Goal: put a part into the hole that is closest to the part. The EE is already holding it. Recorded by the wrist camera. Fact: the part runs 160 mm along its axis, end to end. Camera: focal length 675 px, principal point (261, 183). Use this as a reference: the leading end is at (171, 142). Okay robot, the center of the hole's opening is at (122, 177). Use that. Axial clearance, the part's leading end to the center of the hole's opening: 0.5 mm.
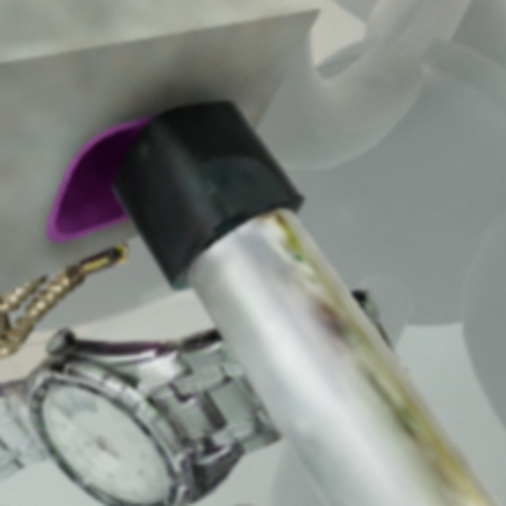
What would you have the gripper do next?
Tilt the part's back end 7° right, pivoting on its leading end. Move the part 6 mm left. Then push it straight in.
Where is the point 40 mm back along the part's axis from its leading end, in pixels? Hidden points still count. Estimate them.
(394, 478)
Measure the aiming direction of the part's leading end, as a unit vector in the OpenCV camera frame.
[-0.54, -0.76, 0.36]
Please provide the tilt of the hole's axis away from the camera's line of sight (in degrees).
63°
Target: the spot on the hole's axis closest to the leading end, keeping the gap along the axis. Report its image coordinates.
(125, 180)
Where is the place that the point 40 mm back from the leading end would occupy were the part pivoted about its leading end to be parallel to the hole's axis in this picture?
(435, 443)
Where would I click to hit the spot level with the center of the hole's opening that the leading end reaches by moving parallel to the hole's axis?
(168, 139)
